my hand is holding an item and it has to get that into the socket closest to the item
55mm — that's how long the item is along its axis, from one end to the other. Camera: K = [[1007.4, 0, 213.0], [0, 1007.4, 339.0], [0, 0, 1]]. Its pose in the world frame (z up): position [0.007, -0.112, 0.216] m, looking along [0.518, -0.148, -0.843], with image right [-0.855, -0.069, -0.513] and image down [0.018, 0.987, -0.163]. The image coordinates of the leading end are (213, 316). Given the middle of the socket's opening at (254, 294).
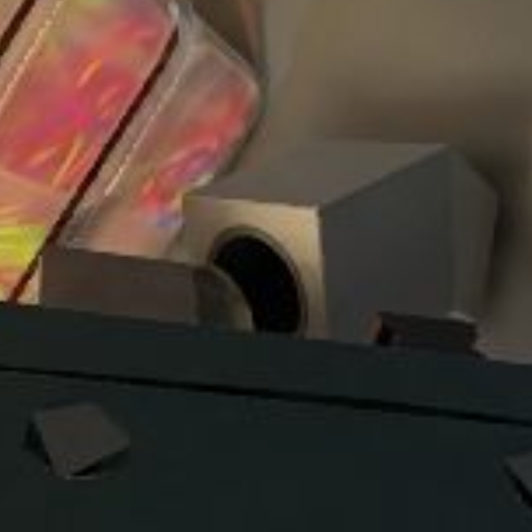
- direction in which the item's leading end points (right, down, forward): [0.66, -0.38, 0.64]
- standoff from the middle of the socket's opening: 6.7 mm
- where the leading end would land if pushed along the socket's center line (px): (237, 303)
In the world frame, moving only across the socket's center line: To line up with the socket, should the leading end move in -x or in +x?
-x
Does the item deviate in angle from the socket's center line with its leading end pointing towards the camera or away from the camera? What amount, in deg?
towards, 1°
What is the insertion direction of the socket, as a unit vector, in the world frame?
[-0.22, -0.51, -0.83]
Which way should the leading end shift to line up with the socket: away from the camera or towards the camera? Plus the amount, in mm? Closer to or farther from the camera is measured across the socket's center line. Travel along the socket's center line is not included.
towards, 5.3 mm
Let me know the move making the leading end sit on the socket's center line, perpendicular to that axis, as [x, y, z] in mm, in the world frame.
[-4.8, -1.2, 2.0]
